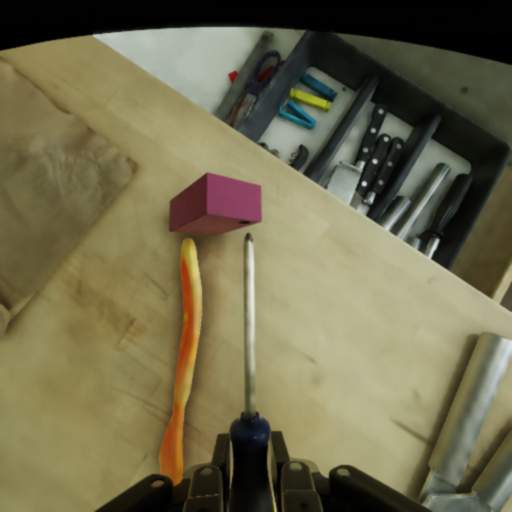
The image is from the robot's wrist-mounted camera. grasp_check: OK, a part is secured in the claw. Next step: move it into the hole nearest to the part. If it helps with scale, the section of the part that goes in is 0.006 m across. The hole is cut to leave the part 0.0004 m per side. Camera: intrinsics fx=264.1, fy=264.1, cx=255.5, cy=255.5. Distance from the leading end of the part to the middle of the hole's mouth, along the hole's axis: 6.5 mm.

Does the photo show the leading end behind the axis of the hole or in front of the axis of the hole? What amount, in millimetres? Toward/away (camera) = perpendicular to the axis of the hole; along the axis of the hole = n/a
Hard to tell from this view: probably between 8.0 mm in front and 4.0 mm behind. I'd look again from closer, or from another side.
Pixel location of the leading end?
(248, 232)
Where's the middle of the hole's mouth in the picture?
(244, 222)
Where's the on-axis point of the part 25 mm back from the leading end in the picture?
(249, 277)
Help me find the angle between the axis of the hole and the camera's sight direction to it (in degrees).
78
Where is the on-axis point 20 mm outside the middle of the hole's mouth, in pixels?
(245, 257)
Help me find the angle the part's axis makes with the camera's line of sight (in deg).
80
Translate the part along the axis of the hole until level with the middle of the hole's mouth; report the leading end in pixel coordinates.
(248, 221)
